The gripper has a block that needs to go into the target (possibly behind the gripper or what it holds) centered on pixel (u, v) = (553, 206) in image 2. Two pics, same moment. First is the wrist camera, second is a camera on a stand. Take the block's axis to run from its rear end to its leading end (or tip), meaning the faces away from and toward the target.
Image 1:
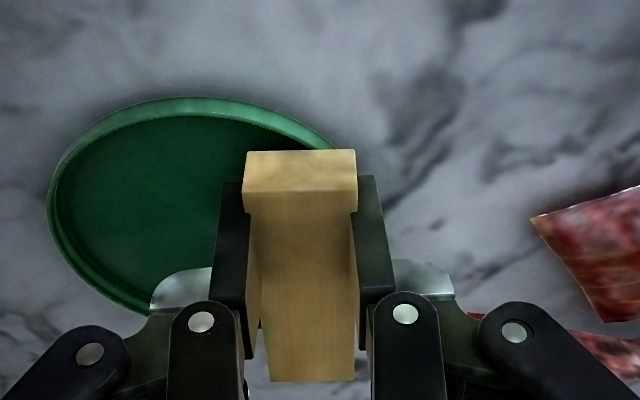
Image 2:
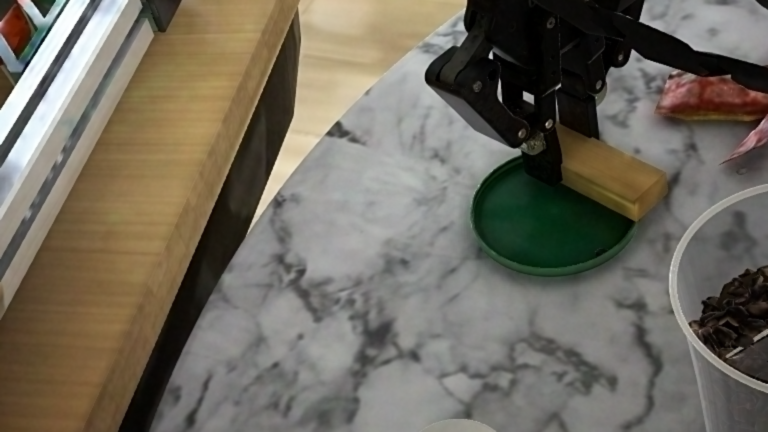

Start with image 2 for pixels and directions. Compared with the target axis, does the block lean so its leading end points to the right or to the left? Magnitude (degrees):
2 degrees right
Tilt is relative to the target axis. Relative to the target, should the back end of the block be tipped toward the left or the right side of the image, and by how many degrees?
Toward the right side, 2 degrees
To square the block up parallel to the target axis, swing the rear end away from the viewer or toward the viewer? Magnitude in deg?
1 degree toward
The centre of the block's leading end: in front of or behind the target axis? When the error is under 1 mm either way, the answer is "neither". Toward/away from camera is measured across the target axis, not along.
behind
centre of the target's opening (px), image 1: (212, 241)
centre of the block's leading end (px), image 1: (307, 259)
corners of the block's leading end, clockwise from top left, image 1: (246, 150), (354, 147), (352, 340), (272, 341)
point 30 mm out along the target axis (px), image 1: (197, 336)
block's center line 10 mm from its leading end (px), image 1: (306, 288)
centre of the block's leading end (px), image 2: (593, 178)
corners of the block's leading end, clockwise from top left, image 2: (523, 164), (554, 137), (668, 193), (636, 222)
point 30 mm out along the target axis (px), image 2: (548, 164)
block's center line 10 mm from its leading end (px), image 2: (591, 164)
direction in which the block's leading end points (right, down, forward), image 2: [0.22, 0.70, 0.68]
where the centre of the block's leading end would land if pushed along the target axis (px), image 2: (593, 181)
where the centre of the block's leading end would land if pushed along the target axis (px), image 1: (307, 251)
